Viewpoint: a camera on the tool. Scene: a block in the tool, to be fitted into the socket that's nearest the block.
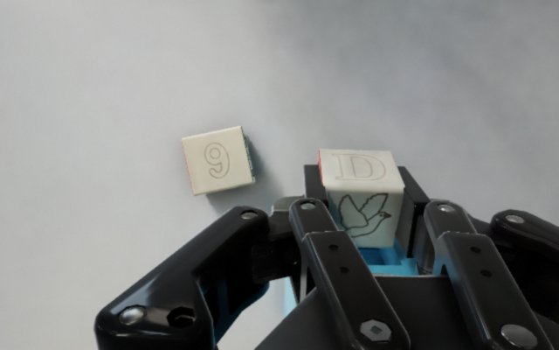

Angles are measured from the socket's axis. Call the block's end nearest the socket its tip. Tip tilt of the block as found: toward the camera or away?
As found, the tip is tilted 8.4° away from the camera.
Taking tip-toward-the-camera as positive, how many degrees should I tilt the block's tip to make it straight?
8.4 degrees
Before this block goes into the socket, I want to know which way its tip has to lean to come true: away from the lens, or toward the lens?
Toward the lens
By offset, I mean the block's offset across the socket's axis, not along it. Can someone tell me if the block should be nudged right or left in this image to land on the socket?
It should be nudged right.
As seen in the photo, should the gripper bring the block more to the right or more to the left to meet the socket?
It should bring it more to the right.
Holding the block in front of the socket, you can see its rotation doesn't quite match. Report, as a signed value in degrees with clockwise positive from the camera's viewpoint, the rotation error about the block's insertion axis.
+2.9 degrees
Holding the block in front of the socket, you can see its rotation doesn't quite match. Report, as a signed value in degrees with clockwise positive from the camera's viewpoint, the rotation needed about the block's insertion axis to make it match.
-2.9 degrees
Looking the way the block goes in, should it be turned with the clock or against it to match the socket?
Against it
